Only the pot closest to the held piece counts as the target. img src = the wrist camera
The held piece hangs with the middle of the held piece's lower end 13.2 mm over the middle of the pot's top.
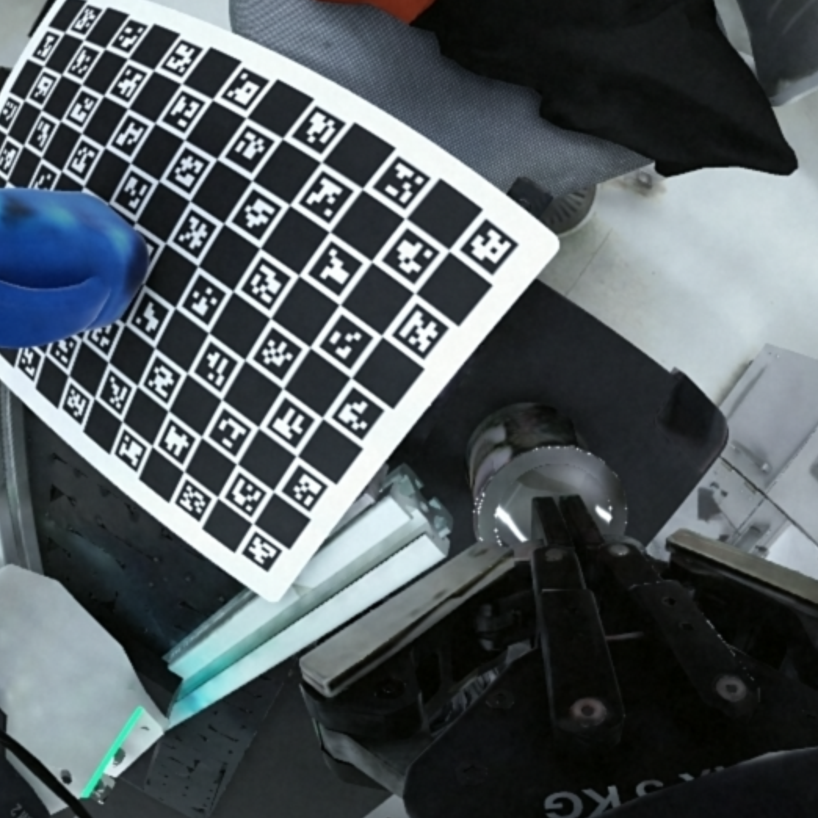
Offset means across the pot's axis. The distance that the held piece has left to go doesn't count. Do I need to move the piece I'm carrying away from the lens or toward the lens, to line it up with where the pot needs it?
I need to move it away from the lens.
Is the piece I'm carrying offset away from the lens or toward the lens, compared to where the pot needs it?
It's offset toward the lens.
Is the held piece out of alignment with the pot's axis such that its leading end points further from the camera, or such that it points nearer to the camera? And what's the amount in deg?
Further, 4°
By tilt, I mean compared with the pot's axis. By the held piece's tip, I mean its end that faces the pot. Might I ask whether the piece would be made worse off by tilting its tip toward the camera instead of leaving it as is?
No
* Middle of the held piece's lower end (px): [553, 518]
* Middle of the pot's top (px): [542, 520]
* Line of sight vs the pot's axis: 28°
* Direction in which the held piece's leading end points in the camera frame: [0.08, -0.34, 0.94]
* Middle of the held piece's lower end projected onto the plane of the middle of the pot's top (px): [548, 503]
